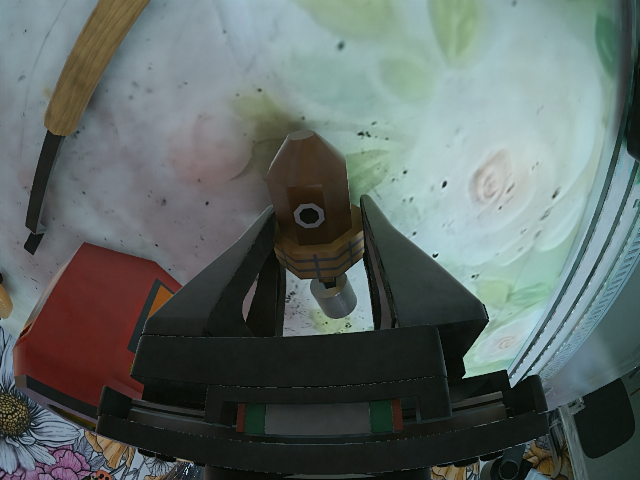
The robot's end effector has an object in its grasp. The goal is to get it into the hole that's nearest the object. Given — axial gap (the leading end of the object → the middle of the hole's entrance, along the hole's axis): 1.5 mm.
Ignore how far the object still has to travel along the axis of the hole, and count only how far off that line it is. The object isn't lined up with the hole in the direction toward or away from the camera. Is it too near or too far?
Too far
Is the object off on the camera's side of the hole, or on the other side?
the other side
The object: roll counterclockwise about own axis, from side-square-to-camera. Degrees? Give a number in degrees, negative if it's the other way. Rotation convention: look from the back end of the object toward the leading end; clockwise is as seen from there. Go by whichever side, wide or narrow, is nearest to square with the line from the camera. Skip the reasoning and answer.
-9
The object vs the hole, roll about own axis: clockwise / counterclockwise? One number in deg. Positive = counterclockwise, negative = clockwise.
-2
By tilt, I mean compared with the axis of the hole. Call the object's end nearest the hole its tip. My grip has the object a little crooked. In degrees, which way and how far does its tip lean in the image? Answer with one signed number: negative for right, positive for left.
12°
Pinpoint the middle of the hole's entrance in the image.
(328, 282)
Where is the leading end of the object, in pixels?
(326, 277)
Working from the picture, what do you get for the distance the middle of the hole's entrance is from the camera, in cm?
14.3 cm
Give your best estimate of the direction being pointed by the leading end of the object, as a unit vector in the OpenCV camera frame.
[0.14, 0.75, 0.64]
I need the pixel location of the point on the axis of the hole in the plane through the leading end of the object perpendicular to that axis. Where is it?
(326, 280)
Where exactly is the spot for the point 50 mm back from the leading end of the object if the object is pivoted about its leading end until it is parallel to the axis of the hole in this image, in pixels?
(282, 192)
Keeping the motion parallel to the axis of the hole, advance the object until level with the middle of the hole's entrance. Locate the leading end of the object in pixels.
(327, 279)
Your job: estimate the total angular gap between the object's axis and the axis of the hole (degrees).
12°
